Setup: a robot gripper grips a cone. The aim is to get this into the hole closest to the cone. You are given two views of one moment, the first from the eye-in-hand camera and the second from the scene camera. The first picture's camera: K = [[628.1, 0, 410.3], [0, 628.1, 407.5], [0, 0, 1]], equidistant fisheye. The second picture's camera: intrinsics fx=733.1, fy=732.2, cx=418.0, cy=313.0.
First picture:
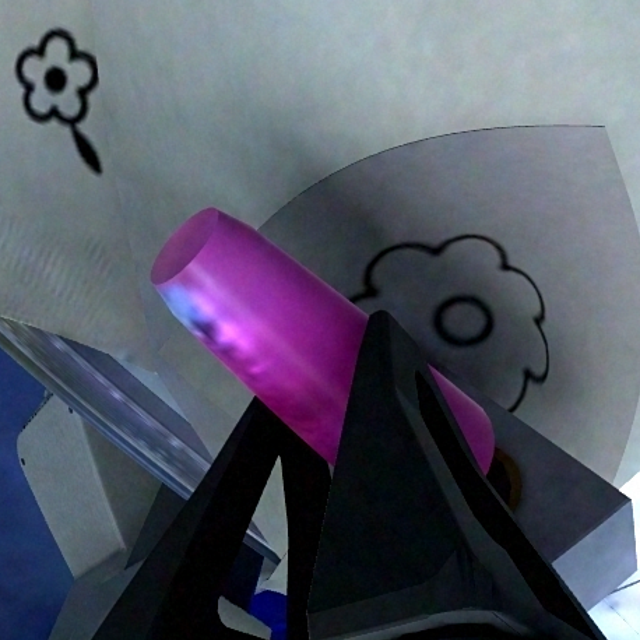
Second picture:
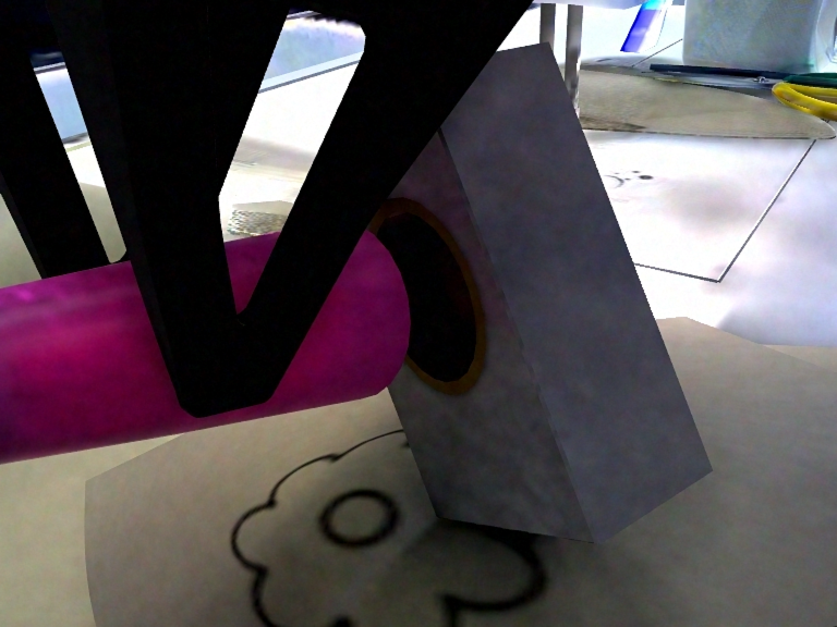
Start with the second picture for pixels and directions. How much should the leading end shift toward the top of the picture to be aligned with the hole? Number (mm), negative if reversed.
-3
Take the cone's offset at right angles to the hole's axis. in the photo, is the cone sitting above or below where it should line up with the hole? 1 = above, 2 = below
1
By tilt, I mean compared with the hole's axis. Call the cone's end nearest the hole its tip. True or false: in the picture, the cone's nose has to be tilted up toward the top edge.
True
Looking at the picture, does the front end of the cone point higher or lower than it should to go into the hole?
lower
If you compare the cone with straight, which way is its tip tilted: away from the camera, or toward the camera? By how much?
Away from the camera, 20 degrees
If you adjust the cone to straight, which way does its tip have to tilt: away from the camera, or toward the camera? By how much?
Toward the camera, 20 degrees
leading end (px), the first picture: [429, 456]
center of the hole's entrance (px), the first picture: [443, 496]
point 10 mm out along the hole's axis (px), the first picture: [433, 471]
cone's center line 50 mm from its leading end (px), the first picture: [305, 351]
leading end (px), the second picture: [343, 310]
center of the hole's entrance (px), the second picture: [420, 298]
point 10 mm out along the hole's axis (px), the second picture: [381, 313]
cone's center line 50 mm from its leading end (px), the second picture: [103, 357]
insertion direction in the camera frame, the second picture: [0.82, -0.31, 0.47]
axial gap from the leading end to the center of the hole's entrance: 18 mm
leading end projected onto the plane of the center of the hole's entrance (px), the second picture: [416, 284]
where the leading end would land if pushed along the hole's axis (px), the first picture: [448, 502]
